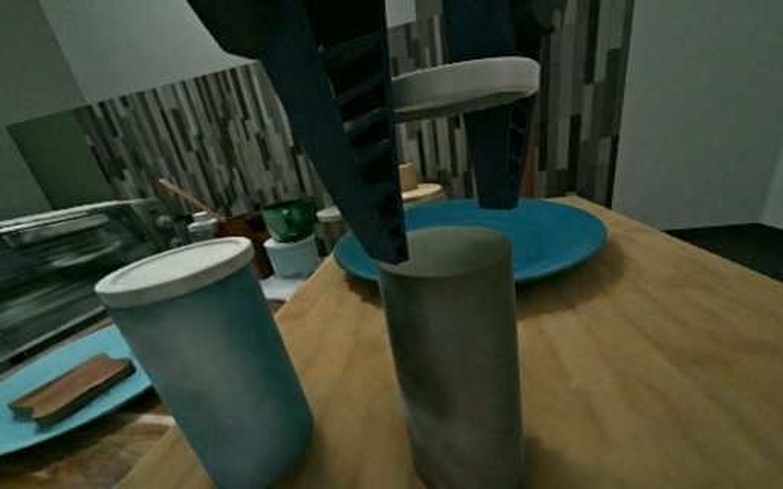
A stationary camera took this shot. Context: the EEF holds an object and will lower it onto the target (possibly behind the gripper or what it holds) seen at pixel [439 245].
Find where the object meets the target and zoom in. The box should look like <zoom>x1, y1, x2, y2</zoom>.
<zoom>270, 0, 630, 360</zoom>
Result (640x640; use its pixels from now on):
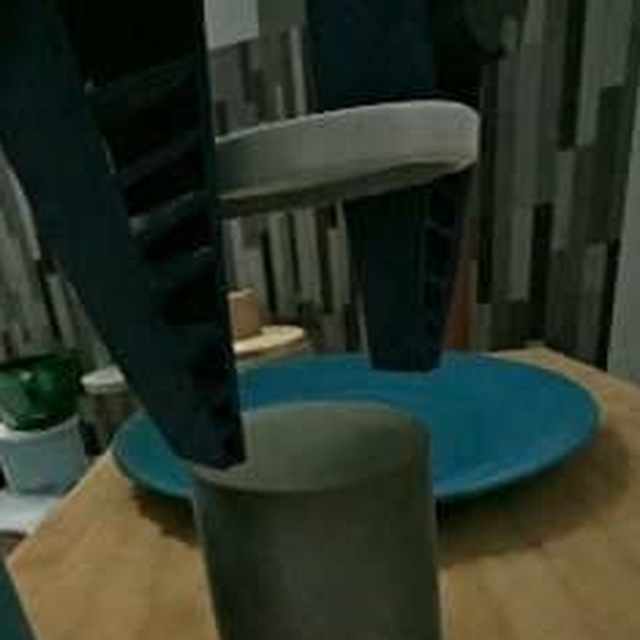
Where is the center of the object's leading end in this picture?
(302, 197)
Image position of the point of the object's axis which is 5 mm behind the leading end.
(299, 156)
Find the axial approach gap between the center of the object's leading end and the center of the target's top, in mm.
35.0
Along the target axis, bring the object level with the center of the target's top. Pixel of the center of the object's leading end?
(323, 436)
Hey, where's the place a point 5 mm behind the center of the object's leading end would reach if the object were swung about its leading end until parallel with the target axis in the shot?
(299, 156)
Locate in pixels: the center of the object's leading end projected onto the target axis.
(277, 202)
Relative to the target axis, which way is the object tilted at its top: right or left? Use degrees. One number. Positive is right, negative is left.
0.1
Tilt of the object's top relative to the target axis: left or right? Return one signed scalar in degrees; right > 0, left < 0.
0.1
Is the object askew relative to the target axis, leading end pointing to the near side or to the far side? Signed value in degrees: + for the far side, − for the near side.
-0.7
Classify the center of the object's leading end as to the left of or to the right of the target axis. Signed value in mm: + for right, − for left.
3.5
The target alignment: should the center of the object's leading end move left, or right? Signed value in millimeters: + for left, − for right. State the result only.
3.5
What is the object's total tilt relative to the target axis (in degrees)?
0.7
